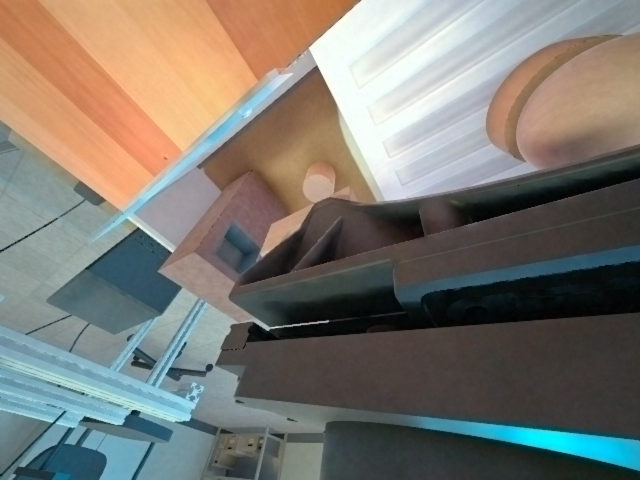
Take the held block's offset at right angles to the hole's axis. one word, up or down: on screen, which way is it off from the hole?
down

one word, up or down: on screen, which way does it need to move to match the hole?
up

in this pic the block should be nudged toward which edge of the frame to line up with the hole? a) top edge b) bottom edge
a
